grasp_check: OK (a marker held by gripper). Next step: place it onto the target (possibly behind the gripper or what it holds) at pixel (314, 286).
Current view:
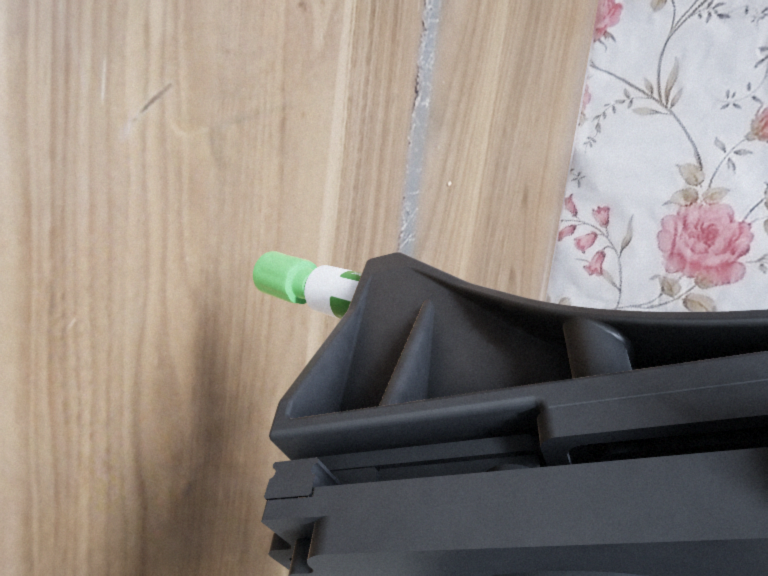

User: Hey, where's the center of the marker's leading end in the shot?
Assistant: [322, 288]
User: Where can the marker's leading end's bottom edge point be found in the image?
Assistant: [315, 311]
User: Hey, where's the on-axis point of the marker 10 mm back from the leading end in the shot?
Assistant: [340, 293]
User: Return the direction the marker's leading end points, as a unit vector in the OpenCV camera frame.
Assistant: [-0.73, -0.17, 0.66]
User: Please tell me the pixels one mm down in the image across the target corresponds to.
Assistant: 2.8
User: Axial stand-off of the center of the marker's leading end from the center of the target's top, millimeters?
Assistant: 0.6 mm
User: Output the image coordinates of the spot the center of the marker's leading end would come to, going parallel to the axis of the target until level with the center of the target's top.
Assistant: [321, 288]
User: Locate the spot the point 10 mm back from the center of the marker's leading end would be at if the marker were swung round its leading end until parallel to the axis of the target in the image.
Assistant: [340, 293]
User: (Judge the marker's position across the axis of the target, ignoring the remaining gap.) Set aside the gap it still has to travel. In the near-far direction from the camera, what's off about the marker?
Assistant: It's too far from the camera.
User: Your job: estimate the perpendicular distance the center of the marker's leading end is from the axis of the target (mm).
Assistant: 3.2 mm
